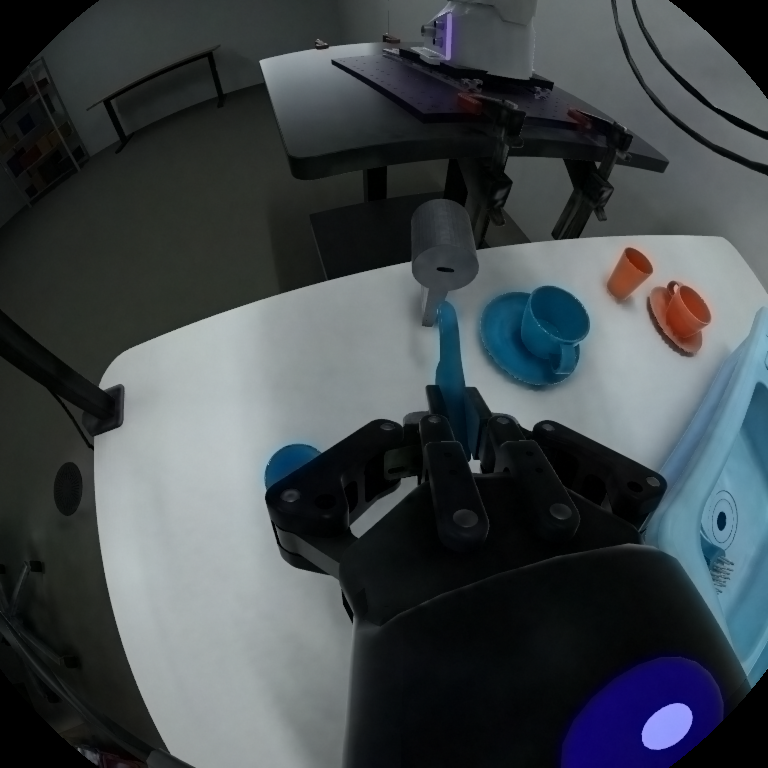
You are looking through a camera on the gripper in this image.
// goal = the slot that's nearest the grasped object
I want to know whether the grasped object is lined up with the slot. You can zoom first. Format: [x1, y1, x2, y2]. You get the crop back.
[380, 220, 520, 360]
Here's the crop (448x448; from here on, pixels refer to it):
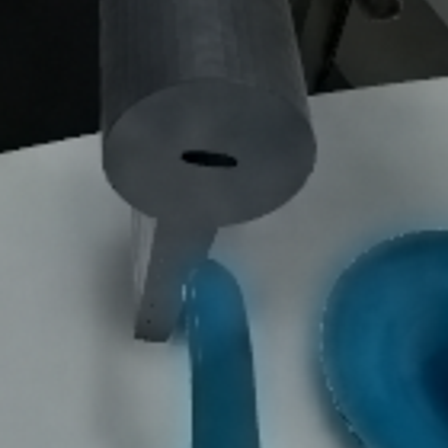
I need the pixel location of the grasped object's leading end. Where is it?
[209, 262]
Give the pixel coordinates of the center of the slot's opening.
[209, 159]
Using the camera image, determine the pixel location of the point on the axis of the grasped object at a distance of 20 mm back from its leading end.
[217, 337]
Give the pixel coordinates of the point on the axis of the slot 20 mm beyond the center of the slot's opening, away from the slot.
[215, 226]
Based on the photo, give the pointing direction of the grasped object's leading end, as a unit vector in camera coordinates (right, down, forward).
[0.05, -0.85, 0.52]
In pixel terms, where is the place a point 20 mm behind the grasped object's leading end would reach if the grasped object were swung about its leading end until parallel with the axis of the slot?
[215, 344]
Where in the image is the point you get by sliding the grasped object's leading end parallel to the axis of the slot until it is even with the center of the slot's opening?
[200, 144]
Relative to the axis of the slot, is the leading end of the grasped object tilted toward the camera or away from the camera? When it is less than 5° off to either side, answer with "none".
away
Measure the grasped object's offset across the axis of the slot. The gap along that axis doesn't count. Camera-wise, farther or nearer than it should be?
Nearer
